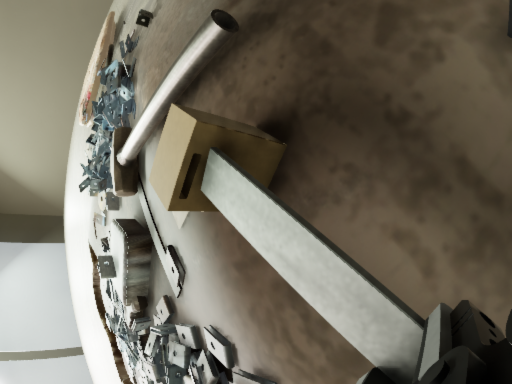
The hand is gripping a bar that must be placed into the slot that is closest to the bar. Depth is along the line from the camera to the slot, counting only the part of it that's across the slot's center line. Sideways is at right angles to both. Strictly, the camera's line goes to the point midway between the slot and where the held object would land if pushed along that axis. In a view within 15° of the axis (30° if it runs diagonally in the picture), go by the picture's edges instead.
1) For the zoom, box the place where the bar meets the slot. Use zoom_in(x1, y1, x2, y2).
zoom_in(120, 100, 350, 330)
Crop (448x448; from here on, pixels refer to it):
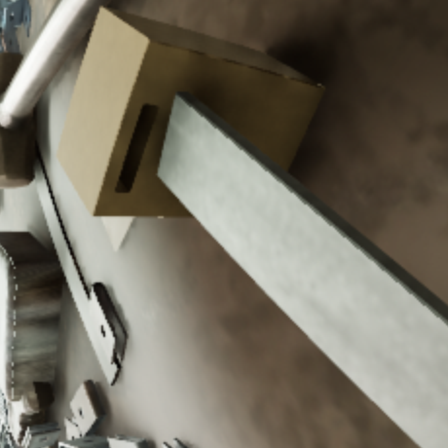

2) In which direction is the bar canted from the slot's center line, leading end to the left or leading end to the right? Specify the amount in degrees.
0°

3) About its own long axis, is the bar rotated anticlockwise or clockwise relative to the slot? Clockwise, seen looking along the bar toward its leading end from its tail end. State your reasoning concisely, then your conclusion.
Across its leading end, its midline runs from (162, 174) to (181, 90)
Matched to the slot, that would run from (155, 174) to (188, 90)
So it's rolled about 10° anticlockwise
Final answer: Anticlockwise

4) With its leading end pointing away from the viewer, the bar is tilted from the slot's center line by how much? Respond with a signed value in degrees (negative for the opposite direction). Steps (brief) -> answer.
If it were straight, the bar would be seen about 39° from end-on
It's seen about 43° from end-on
Its tail end leans 43 - 39 = 4° away from the viewer, so its leading end points toward the viewer
Final answer: -4

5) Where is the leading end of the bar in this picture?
(171, 134)

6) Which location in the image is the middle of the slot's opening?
(136, 150)

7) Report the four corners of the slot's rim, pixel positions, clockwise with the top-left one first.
(143, 103), (159, 105), (130, 193), (114, 192)

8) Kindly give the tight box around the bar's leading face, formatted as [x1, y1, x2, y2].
[155, 90, 188, 175]

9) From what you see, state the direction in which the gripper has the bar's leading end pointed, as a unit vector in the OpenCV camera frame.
[-0.61, -0.53, 0.58]

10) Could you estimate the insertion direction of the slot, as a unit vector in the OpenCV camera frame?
[-0.59, -0.50, 0.63]

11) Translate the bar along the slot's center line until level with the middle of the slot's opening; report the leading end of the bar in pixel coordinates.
(169, 132)
